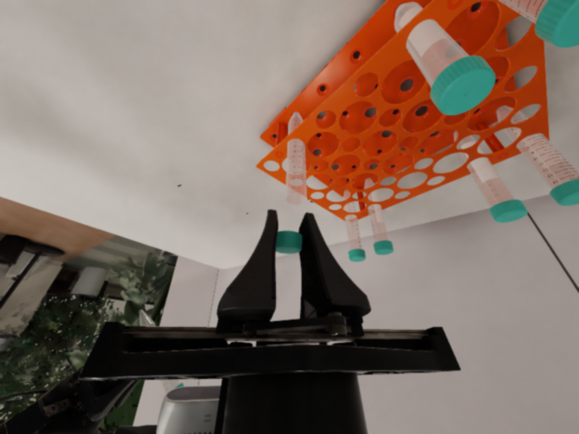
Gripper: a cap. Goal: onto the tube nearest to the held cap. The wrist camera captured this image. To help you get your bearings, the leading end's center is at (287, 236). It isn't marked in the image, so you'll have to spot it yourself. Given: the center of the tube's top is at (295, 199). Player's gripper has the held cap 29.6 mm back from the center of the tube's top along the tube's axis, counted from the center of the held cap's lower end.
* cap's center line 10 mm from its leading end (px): (287, 249)
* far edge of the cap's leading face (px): (287, 241)
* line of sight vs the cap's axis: 69 deg
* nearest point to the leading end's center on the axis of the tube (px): (295, 233)
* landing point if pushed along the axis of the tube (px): (289, 202)

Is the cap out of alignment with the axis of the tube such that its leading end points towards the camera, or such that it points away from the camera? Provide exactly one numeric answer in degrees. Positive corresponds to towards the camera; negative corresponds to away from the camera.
5

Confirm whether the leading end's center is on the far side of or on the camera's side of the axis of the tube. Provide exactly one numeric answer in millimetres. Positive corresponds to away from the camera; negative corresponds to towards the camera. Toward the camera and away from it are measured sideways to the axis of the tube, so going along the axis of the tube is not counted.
5

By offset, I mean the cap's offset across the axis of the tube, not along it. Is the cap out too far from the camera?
Yes

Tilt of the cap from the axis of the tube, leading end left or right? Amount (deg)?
0 deg
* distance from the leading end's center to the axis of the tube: 8 mm
